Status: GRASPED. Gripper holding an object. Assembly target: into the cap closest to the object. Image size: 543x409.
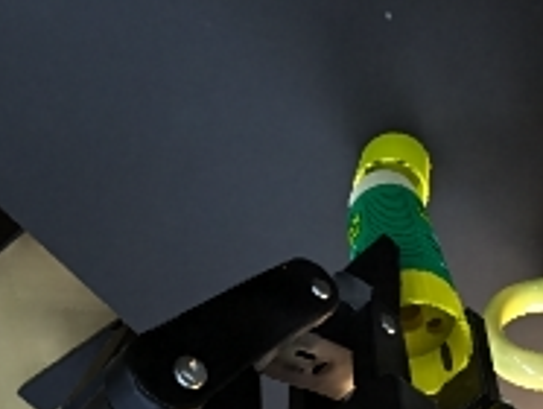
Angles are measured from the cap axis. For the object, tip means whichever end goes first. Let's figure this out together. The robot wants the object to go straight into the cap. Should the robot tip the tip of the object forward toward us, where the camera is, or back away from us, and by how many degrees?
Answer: Forward toward us, 8 degrees.
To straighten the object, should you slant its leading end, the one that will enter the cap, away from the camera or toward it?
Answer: toward
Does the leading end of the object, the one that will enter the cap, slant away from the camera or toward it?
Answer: away
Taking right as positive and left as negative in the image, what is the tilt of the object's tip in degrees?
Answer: -9°
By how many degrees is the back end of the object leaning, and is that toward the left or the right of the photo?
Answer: 9°, toward the right.
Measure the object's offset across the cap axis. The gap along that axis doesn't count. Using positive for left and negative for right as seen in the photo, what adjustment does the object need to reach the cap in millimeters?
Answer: -3 mm
